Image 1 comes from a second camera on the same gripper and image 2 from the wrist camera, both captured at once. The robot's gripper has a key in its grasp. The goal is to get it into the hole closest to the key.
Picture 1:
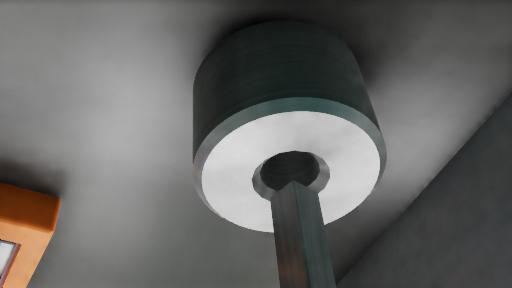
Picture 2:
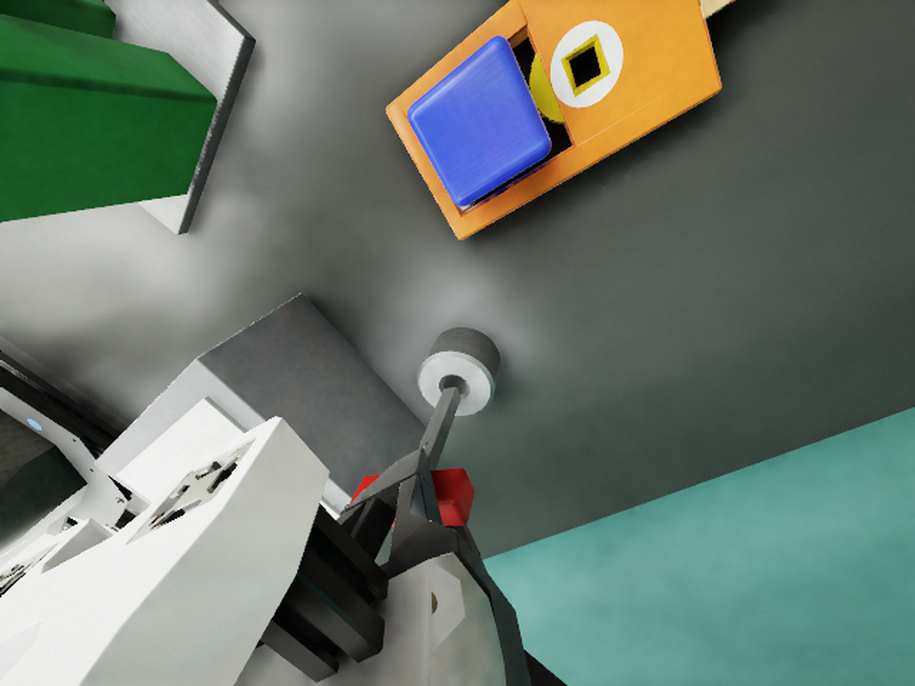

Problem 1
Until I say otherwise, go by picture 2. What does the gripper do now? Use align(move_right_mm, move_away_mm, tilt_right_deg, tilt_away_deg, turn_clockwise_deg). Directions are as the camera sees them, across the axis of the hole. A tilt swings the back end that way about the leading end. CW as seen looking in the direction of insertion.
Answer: align(-0.2, 0.0, 1, 0, 0)
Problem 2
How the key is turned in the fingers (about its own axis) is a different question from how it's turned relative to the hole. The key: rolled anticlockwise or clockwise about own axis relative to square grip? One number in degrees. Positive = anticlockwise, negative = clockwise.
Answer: -7
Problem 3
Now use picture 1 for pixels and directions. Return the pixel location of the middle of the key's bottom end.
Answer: (293, 194)
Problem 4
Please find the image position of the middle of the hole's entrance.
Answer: (291, 178)
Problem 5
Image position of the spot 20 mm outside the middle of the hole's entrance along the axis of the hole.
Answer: (303, 253)
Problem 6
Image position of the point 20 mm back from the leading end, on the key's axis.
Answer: (306, 274)
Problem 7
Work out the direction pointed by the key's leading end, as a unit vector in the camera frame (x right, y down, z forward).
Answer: [-0.07, -0.71, 0.70]
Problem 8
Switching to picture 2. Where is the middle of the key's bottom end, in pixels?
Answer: (452, 393)
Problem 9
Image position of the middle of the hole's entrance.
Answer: (454, 387)
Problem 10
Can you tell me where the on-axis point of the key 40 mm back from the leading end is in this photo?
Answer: (431, 447)
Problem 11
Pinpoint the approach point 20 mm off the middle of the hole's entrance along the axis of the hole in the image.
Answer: (445, 411)
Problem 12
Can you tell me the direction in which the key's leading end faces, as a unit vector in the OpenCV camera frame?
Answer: [0.23, -0.48, 0.85]
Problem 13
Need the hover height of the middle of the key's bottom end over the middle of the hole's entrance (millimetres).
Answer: 5.0 mm
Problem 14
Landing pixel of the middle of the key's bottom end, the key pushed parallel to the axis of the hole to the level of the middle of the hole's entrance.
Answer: (454, 387)
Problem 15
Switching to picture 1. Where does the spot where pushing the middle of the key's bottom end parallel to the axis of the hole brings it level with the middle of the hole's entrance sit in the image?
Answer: (290, 177)
